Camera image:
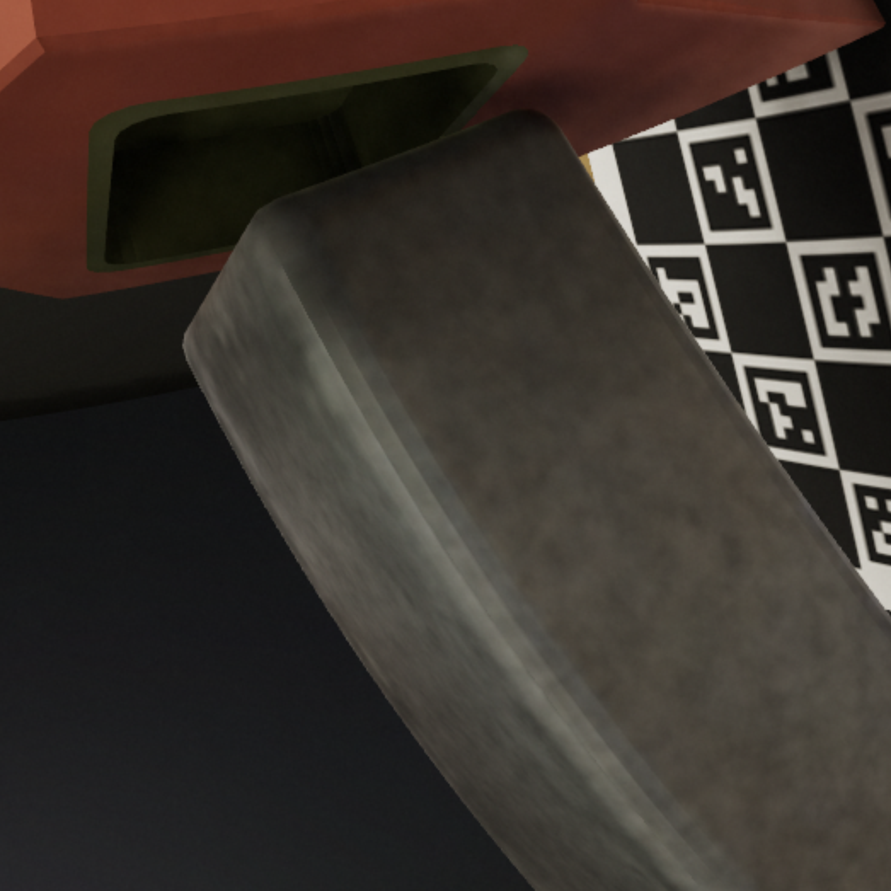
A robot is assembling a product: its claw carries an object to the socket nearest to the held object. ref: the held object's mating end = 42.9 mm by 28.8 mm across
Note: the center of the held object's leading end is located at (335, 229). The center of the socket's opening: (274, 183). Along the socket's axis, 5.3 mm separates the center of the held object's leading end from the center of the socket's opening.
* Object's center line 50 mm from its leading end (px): (624, 687)
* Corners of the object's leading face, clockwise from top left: (245, 199), (545, 87), (390, 245), (173, 331)
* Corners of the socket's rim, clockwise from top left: (116, 121), (513, 54), (368, 216), (103, 269)
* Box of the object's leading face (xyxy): [173, 87, 545, 331]
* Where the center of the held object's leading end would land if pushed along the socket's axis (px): (318, 176)
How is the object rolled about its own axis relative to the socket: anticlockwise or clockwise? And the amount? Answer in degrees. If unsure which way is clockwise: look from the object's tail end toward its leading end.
Clockwise, 3.5 deg
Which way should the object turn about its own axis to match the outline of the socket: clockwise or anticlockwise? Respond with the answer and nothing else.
Anticlockwise
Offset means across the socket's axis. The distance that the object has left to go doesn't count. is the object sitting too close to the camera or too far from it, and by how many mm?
too far from the camera, 1.6 mm
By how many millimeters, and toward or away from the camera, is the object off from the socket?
1.6 mm away from the camera.
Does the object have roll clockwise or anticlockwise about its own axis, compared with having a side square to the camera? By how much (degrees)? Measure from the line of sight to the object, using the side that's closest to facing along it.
Clockwise, 22.6 deg
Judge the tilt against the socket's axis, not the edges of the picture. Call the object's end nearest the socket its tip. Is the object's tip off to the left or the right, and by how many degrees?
The left, 9.4°
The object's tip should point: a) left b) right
b
